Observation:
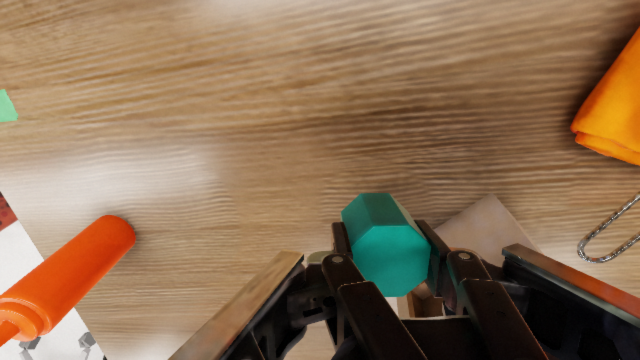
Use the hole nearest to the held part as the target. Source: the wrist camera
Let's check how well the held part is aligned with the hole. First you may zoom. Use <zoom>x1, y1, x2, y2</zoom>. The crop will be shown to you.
<zoom>310, 140, 520, 350</zoom>
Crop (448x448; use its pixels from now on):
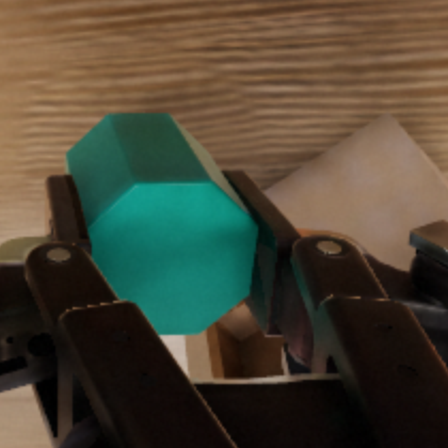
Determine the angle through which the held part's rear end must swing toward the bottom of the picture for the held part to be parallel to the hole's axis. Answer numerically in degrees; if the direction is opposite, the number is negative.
-1
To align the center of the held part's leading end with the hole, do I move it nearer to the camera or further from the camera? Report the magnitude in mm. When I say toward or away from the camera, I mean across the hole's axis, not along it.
nearer, 2.4 mm
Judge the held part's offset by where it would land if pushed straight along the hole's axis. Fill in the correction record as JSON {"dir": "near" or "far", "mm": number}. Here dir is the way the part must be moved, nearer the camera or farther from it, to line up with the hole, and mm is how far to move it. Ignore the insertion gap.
{"dir": "near", "mm": 2.4}
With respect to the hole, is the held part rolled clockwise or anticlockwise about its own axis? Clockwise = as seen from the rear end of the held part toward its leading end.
anticlockwise
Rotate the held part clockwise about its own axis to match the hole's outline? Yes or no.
yes
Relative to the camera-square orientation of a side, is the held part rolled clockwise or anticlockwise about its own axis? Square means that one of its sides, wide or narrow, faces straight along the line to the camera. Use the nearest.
clockwise
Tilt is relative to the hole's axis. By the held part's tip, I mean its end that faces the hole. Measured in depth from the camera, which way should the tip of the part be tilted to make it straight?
Toward the camera
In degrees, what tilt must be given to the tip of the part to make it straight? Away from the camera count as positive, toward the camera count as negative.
-2°
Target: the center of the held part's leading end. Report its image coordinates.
(200, 261)
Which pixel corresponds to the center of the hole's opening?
(289, 347)
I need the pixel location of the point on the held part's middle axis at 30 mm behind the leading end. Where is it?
(117, 185)
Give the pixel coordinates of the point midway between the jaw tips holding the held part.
(143, 204)
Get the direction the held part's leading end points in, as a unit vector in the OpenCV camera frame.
[0.71, 0.66, 0.23]
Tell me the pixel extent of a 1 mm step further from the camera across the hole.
3.0
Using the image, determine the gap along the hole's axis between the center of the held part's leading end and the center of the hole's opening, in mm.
33.0 mm
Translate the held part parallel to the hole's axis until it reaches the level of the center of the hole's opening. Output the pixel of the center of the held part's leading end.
(284, 342)
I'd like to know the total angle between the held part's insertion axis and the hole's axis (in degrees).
2°
